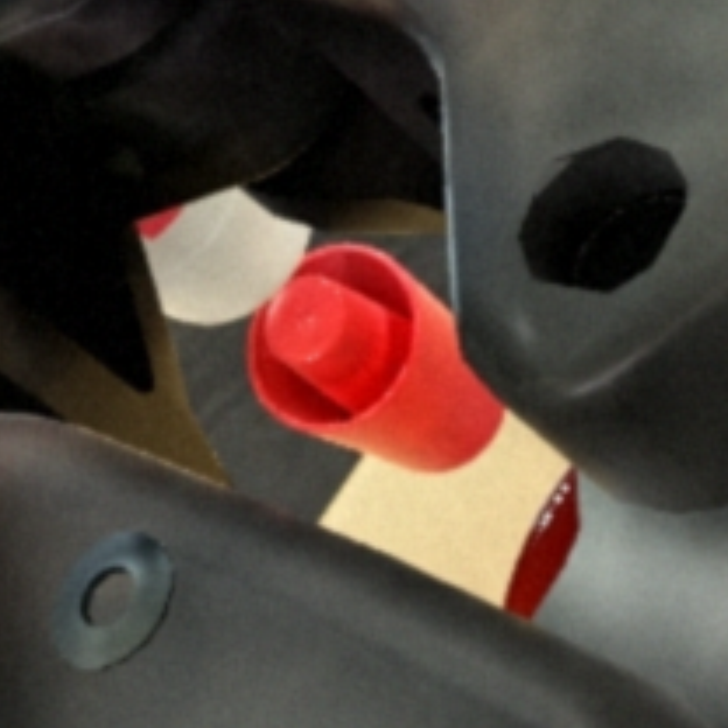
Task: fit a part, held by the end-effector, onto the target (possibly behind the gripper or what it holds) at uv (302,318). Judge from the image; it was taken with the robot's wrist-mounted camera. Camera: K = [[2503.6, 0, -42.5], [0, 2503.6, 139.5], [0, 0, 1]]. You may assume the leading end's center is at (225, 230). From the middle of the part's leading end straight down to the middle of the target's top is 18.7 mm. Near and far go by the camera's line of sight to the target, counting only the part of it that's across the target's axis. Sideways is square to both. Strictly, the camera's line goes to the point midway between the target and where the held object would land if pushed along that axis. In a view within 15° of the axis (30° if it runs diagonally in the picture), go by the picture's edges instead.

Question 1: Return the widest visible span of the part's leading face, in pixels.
204 px
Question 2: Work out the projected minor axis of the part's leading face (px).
160 px
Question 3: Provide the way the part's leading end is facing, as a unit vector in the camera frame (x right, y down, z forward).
[0.60, 0.37, 0.71]
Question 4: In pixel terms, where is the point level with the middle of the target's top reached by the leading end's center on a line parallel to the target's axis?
(331, 299)
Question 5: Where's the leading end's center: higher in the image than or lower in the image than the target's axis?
Higher
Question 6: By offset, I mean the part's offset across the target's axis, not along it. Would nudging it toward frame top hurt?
Yes
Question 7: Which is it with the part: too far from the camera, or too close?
Too close to the camera, 1.7 mm.
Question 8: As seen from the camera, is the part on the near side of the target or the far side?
near
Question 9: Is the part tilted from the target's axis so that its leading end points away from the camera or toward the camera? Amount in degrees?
Away, 1°
